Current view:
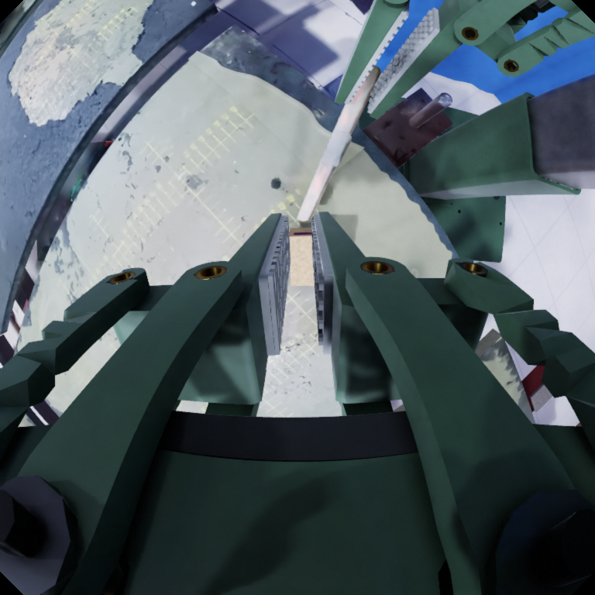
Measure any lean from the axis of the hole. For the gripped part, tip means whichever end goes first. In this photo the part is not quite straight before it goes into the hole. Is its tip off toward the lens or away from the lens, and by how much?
Away from the lens, 26°
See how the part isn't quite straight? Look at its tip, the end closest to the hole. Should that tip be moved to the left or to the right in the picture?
Right
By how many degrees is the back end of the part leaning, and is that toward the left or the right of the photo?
19°, toward the right.
